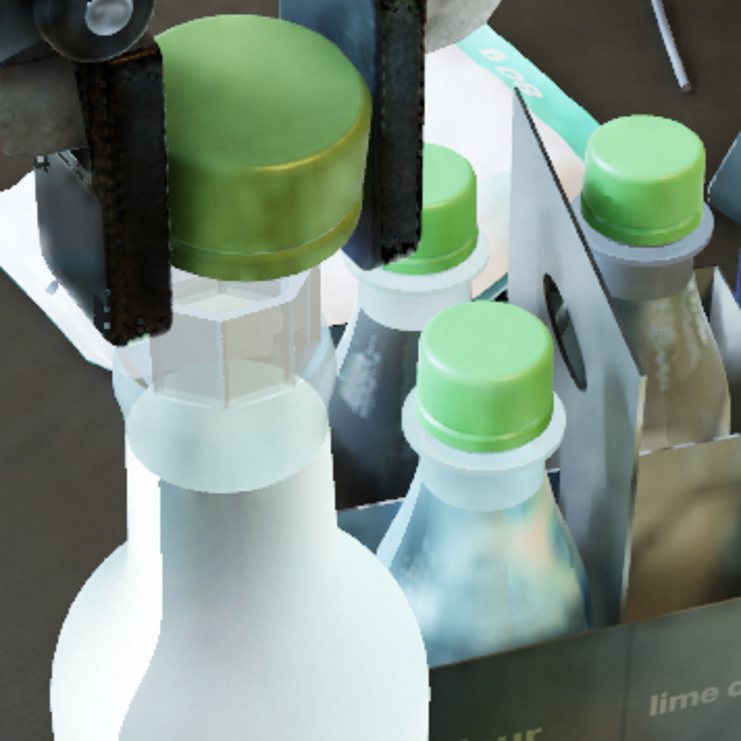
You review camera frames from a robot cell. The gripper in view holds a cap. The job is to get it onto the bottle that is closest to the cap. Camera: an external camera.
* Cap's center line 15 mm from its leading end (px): (246, 94)

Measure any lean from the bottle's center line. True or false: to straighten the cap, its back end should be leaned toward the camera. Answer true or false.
false
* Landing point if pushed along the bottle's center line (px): (240, 237)

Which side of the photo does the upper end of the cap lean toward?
The right.

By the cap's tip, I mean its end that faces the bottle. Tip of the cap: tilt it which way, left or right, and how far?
5° to the right
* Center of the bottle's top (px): (219, 259)

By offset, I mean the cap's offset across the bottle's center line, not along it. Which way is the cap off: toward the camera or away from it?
Away from the camera, 4.0 mm.

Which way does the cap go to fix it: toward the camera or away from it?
Toward the camera, 4.0 mm.
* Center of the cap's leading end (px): (238, 197)
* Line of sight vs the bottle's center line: 53°
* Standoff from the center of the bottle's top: 0.0055 m
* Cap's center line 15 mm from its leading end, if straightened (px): (234, 84)
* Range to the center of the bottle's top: 26.0 cm
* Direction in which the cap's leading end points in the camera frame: [-0.09, 0.75, 0.65]
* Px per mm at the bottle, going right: 9.0
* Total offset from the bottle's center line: 0.0047 m
